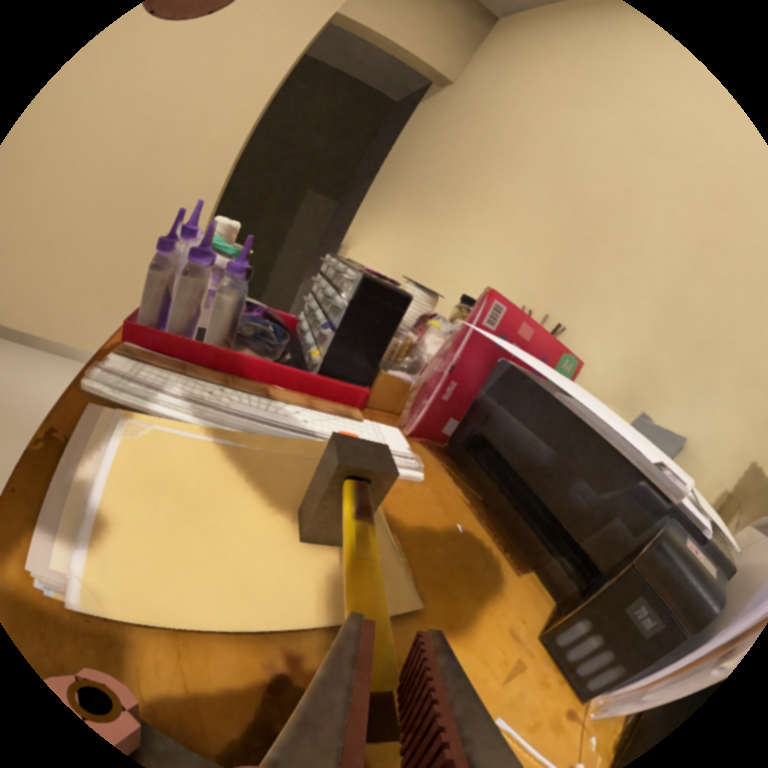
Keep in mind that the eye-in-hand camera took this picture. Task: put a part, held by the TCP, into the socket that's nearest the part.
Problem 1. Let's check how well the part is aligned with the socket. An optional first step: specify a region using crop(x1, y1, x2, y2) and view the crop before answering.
crop(280, 450, 420, 590)
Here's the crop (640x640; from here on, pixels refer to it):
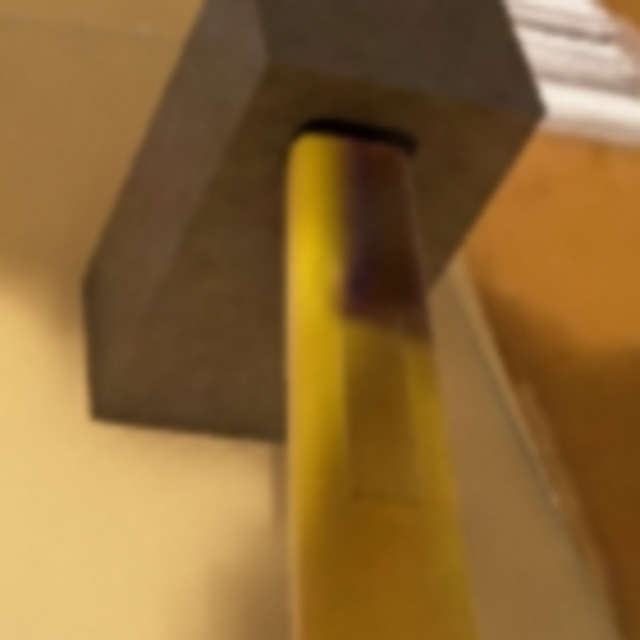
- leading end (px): (346, 161)
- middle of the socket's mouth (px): (350, 154)
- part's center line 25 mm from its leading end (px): (355, 291)
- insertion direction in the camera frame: [-0.23, -0.46, 0.86]
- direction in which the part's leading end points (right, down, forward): [-0.12, -0.25, 0.96]
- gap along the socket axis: 3.1 mm
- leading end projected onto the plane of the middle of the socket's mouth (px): (342, 143)

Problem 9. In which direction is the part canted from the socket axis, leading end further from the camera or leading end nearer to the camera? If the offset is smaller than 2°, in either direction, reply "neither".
further

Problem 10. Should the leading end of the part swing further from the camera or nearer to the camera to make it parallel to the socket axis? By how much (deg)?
14° nearer

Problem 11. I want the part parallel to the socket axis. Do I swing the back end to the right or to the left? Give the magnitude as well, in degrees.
5° right

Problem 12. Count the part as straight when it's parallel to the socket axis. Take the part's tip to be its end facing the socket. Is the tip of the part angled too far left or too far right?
Too far right

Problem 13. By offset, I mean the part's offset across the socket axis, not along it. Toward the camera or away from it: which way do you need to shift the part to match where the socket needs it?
Away

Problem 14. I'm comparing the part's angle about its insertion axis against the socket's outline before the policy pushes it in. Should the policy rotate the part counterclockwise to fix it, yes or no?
No.

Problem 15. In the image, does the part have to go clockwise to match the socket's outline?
Yes.
